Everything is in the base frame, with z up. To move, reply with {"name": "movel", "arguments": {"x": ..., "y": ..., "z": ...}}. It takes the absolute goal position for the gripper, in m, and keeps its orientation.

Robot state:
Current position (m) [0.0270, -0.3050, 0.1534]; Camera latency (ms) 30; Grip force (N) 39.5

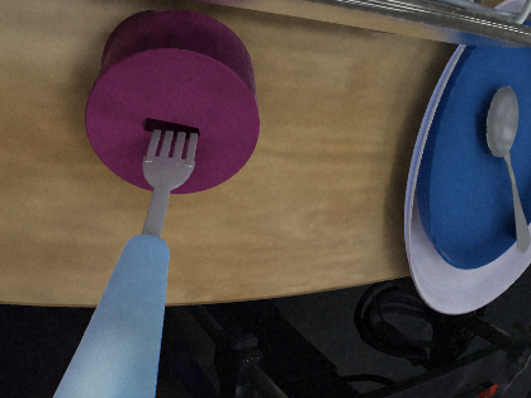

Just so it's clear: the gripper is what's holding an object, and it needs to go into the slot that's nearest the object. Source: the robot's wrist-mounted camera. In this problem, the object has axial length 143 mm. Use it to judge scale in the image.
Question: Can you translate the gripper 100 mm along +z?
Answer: {"name": "movel", "arguments": {"x": 0.0270, "y": -0.3050, "z": 0.2534}}
